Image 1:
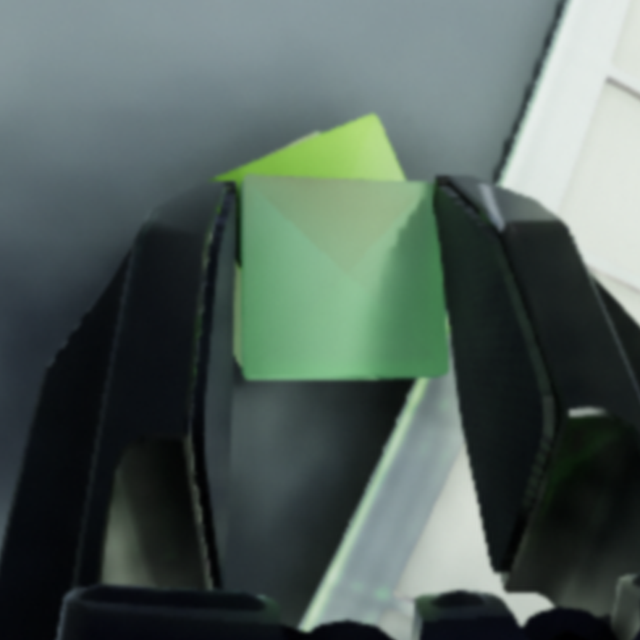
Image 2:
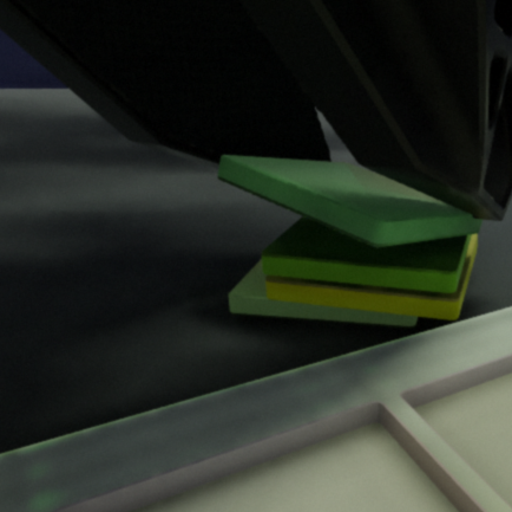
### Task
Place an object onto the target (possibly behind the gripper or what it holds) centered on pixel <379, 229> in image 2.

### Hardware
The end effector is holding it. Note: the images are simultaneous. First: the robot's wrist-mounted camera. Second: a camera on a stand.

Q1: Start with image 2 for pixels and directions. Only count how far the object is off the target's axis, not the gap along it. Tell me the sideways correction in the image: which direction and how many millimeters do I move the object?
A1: Right, 3 mm
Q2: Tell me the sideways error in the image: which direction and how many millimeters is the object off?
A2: Left, 3 mm
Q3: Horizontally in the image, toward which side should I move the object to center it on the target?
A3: The right.
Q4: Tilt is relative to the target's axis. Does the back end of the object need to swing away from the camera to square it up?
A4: No
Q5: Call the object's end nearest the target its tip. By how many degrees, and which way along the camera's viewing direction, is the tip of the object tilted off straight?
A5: 5.4° toward the camera
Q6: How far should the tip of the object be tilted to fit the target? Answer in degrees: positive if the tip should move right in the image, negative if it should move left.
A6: +13.5°
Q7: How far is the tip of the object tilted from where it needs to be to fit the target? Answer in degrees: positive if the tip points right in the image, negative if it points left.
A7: -13.5°
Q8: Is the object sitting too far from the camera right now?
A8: No
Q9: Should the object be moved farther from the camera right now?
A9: Yes
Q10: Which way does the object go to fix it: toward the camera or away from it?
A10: Away from the camera, 6 mm.
